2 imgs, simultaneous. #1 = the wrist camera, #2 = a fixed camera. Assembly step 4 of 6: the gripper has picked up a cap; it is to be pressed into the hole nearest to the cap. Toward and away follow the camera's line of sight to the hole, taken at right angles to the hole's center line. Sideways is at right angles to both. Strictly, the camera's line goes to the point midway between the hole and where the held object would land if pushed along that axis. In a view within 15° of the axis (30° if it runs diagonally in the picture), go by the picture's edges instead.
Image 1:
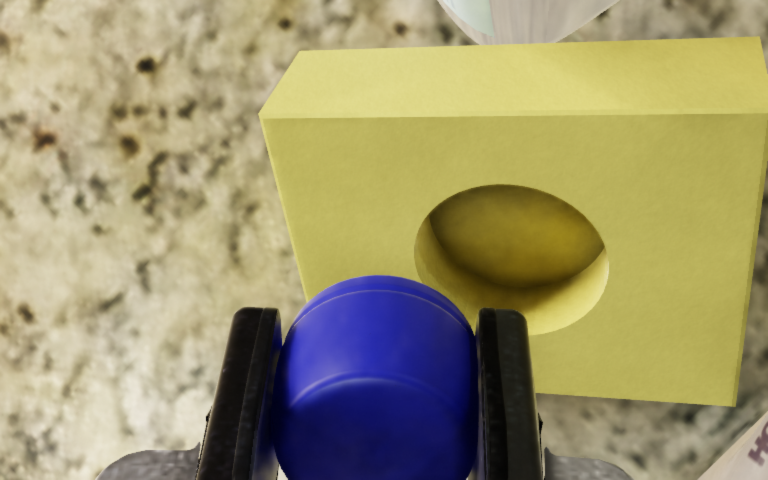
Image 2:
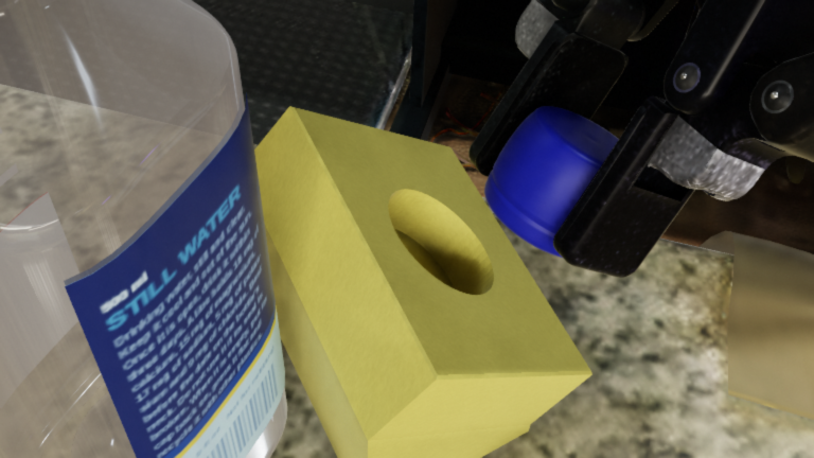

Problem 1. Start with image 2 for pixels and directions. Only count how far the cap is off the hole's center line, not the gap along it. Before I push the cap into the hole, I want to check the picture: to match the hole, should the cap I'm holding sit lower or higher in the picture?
higher

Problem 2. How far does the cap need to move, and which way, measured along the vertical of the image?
12.9 mm toward the top

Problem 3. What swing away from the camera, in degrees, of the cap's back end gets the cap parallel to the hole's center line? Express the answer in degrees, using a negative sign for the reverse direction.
0.1

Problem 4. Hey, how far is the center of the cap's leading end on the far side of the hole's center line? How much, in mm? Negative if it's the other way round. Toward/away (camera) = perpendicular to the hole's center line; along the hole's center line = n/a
-11.1

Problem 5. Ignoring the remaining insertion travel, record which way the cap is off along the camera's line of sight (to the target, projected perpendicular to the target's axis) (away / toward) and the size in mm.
Toward, 11.1 mm
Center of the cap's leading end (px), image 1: (382, 348)
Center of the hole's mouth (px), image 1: (508, 264)
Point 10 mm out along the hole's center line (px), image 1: (501, 301)
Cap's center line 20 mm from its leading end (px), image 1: (375, 437)
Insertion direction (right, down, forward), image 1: [0.23, -0.61, 0.76]
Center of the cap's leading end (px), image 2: (538, 222)
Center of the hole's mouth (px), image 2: (442, 240)
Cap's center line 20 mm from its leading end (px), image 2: (584, 151)
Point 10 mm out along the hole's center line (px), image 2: (467, 215)
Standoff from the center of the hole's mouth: 26.5 mm
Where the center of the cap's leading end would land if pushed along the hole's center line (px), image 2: (464, 292)
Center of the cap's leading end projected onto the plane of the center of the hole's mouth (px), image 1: (415, 246)

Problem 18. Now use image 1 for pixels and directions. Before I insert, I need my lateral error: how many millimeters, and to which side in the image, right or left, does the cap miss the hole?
17.0 mm, left

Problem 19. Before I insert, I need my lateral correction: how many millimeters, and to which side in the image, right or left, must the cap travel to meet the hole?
17.0 mm, right
